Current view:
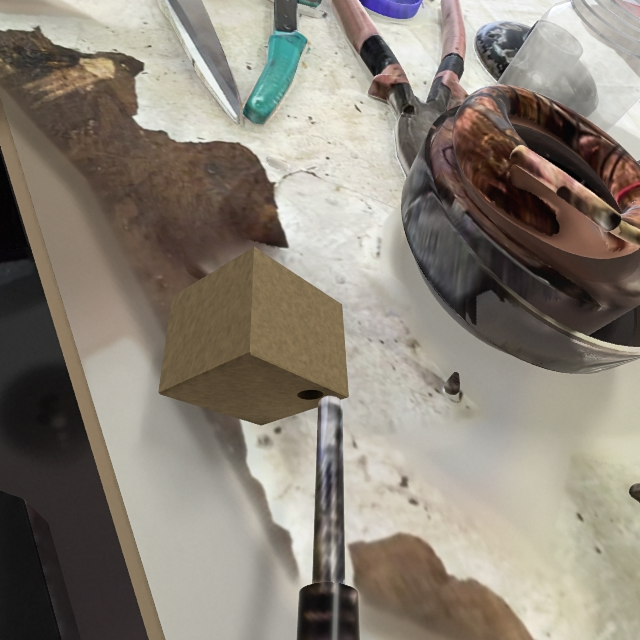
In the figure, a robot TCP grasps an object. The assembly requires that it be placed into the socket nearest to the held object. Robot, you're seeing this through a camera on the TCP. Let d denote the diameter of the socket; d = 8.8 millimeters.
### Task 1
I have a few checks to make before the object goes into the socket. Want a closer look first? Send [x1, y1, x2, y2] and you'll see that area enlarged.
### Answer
[250, 370, 390, 510]
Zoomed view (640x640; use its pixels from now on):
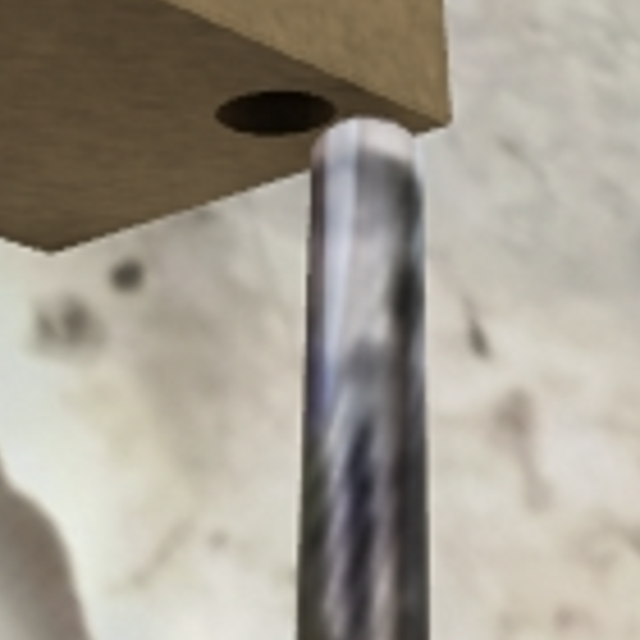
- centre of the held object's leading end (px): (367, 145)
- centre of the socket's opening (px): (276, 113)
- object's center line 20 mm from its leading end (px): (365, 390)
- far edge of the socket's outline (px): (278, 135)
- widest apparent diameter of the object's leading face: 112 px
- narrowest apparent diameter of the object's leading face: 71 px
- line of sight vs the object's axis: 50.9 degrees
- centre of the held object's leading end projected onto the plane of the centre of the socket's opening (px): (365, 102)
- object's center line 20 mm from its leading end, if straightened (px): (382, 430)

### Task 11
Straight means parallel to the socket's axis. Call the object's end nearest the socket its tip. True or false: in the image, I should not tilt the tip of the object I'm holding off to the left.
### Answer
False

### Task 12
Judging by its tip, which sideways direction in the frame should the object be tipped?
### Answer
Left

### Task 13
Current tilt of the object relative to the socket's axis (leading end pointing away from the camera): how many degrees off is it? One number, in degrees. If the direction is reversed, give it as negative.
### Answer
18.4

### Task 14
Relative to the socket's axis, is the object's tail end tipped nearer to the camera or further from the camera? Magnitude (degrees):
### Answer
18.4 degrees nearer
